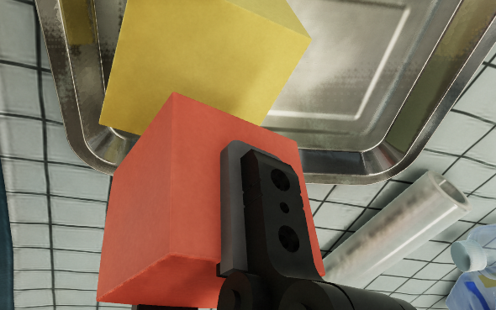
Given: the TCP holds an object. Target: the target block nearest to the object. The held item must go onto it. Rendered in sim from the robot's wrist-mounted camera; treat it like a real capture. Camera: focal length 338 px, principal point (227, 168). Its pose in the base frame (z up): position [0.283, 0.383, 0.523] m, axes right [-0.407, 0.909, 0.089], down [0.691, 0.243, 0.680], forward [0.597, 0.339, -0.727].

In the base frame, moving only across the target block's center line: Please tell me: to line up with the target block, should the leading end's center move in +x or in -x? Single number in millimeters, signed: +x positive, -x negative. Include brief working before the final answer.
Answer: Move right ≈ 0.2 mm, along [-0.40, 0.92, 0.00]
Move away from the camera ≈ -12.1 mm, along [0.92, 0.40, 0.00]
x: 0.2 × -0.4 + -12.1 × 0.92 = -11.2 mm
=> -11.2
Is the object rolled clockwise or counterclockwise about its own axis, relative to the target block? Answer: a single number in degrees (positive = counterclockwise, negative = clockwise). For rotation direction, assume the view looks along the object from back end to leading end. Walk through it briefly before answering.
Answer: Across its leading end, its midline runs from (138, 137) to (253, 173)
Matched to the target block, that would run from (135, 143) to (259, 168)
So it's rolled about 9° clockwise
=> -9
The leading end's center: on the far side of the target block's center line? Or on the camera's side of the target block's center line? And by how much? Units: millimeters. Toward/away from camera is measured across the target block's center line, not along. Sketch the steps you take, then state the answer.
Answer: Leading end at (202, 157), target block at (198, 84)
Gap along the axis ≈ 31.9 mm
Pushed straight on, it lands at (199, 109)
Its miss has a component of 24.7 px away from the camera
Scale that way ≈ 2.05 px/mm
Offset = 24.7 / 2.05 = 12.0 mm
=> Far side, 12.0 mm
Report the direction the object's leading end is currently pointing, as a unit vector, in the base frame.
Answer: [-0.23, -0.08, -0.97]
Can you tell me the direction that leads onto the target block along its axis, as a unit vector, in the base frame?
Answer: [0.00, 0.00, -1.00]
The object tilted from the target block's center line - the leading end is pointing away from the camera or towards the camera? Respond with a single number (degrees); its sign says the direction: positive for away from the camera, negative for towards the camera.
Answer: -14
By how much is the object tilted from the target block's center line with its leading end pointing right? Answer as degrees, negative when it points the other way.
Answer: 1
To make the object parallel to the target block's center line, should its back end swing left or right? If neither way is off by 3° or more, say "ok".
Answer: ok
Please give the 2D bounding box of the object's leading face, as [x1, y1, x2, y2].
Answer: [113, 89, 297, 199]
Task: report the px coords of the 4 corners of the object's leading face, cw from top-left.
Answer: (173, 89), (297, 140), (219, 199), (113, 172)
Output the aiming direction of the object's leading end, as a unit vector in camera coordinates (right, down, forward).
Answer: [-0.07, -0.84, 0.54]
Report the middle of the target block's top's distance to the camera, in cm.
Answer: 14.5 cm
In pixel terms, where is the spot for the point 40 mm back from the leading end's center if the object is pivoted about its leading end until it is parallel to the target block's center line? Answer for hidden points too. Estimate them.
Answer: (206, 249)
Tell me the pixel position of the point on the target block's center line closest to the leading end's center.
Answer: (201, 130)
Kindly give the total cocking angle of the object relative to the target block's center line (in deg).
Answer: 14°
